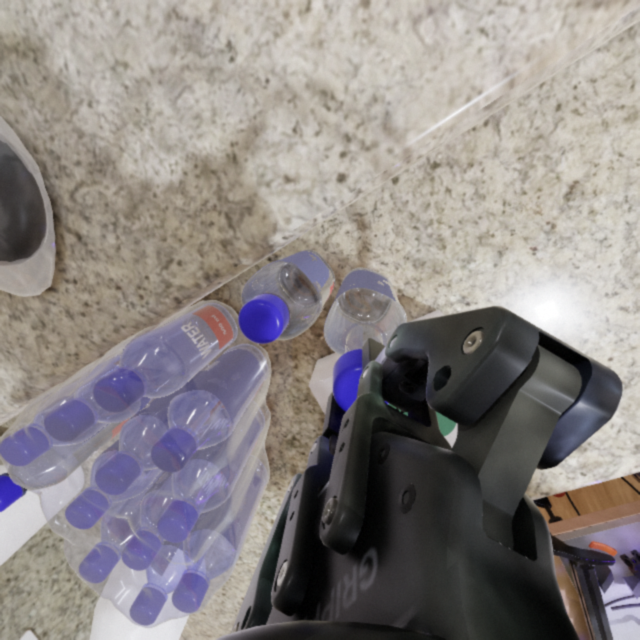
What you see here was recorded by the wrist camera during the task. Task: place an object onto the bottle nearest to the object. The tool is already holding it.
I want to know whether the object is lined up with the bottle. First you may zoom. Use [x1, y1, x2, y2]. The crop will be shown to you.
[310, 300, 420, 410]
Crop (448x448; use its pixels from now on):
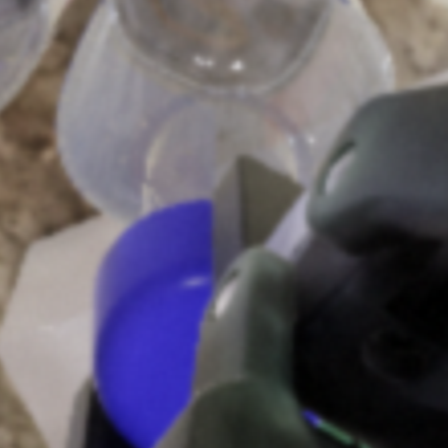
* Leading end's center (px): (205, 300)
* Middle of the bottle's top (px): (220, 208)
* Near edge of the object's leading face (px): (207, 198)
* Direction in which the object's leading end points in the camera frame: [0.05, -0.34, 0.94]
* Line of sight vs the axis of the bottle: 24°
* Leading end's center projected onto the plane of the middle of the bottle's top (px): (208, 209)

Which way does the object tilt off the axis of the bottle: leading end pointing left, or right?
Left

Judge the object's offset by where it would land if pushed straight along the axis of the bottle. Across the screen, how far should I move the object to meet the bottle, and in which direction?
1.9 mm to the right

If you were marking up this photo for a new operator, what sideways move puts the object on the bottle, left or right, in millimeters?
Right, 1.9 mm
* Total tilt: 6°
